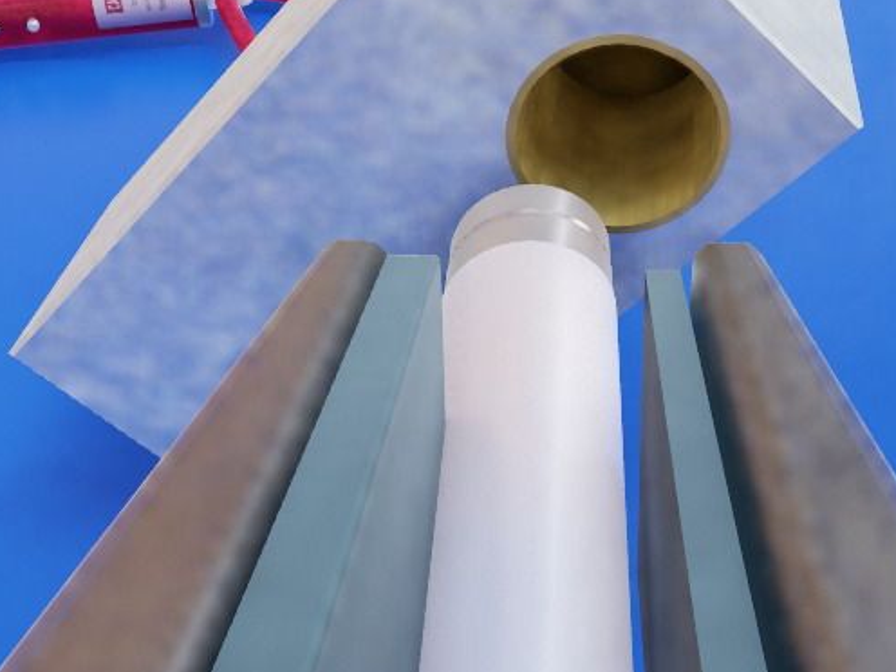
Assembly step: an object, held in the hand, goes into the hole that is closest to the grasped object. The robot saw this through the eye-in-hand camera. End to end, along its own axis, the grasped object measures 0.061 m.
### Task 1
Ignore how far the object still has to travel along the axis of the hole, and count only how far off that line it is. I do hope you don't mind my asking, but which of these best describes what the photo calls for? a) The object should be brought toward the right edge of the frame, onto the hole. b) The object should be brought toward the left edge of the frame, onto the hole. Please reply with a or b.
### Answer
a
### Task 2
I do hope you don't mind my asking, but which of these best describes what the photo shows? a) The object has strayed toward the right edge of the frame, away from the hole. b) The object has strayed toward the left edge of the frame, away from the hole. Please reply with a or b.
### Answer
b
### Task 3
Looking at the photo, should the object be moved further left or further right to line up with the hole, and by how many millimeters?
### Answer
Further right, 5 mm
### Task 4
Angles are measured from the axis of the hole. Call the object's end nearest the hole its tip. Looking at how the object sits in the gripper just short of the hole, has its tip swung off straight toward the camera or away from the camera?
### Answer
Its tip has swung 3° toward the camera.
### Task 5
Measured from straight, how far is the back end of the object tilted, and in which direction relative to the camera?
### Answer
3°, away from the camera
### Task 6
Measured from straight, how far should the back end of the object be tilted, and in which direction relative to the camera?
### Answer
3°, toward the camera
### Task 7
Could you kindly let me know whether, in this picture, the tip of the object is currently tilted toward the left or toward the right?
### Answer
The tip is tilted toward the left.
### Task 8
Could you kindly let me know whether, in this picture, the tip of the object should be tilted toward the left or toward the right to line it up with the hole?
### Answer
The tip should be tilted toward the right.
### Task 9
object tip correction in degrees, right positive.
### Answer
4
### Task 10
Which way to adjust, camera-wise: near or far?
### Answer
Near.
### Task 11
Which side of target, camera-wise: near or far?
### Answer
Far.
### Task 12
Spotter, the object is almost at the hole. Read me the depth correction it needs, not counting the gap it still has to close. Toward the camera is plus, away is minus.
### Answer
+4 mm
